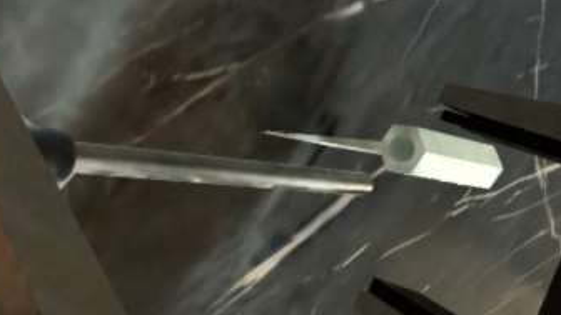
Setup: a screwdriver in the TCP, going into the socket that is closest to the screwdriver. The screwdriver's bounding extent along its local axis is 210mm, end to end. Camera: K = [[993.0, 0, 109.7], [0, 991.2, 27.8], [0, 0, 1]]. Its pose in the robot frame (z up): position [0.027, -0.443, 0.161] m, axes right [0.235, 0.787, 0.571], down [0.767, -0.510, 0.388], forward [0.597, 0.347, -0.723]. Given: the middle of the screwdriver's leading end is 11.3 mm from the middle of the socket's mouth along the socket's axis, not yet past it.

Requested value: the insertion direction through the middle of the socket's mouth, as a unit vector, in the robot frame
[0.72, 0.70, 0.00]
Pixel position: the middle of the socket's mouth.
(401, 148)
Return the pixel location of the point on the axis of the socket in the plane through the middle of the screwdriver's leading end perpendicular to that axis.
(376, 143)
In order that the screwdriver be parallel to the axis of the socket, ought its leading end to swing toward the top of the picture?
No
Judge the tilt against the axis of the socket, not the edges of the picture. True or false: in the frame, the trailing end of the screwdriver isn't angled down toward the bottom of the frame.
False
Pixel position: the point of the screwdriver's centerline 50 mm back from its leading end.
(235, 172)
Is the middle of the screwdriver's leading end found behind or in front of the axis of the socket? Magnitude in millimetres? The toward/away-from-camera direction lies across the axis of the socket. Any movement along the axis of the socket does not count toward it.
Behind, 1.4 mm
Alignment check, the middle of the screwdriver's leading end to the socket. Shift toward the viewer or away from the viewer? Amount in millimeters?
Toward, 1.4 mm
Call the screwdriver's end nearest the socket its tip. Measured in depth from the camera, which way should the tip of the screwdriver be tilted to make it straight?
Toward the camera
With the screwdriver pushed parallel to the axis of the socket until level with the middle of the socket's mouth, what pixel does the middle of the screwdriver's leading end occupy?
(389, 188)
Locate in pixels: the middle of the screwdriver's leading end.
(364, 184)
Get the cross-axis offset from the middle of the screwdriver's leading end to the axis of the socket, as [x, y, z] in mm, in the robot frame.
[-6.8, 7.0, -2.0]
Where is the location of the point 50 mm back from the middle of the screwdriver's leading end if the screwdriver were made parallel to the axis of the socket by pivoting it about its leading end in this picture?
(227, 162)
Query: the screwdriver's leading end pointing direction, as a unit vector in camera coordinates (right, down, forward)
[0.69, 0.16, 0.70]
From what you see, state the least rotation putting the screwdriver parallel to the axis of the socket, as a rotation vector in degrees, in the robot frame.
[2, -2, -1]
